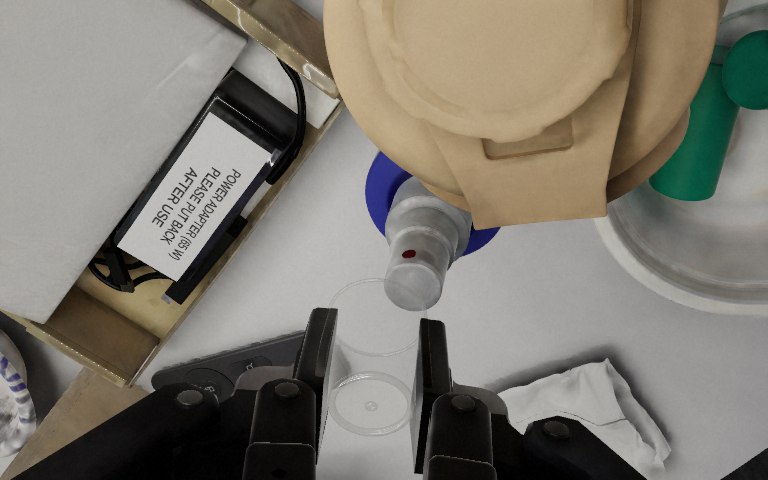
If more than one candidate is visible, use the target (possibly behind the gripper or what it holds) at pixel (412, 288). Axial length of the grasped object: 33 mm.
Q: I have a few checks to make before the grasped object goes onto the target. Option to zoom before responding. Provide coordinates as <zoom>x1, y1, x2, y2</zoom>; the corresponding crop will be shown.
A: <zoom>270, 160, 530, 420</zoom>
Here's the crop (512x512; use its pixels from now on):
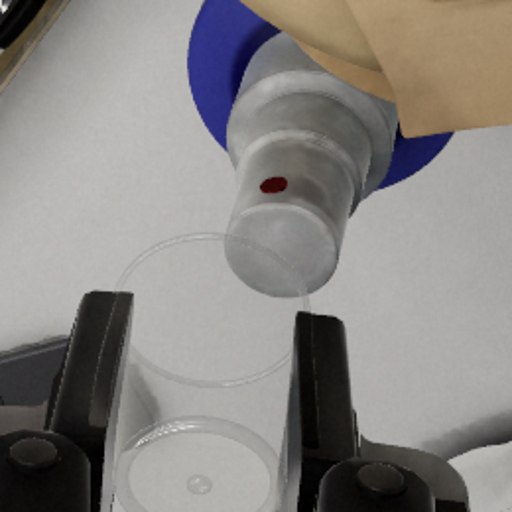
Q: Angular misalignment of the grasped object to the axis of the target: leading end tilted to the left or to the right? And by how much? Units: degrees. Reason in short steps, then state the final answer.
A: Leading end at (211, 310)
30 mm back along its center line: (200, 467)
If it were straight, that would be at (165, 461)
The difference has a component of 35.7 px to the right
At about 8.18 px/mm, that's 35.7 / 8.18 = 4.4 mm
Its rear end leans asin(4.4 / 30) = 8° that way, so its leading end points to the left
Answer: Left, 8 degrees
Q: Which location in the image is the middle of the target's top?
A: (280, 253)
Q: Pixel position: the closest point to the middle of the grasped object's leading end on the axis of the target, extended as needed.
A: (260, 330)
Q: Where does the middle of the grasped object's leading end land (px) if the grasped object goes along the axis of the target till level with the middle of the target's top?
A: (234, 234)
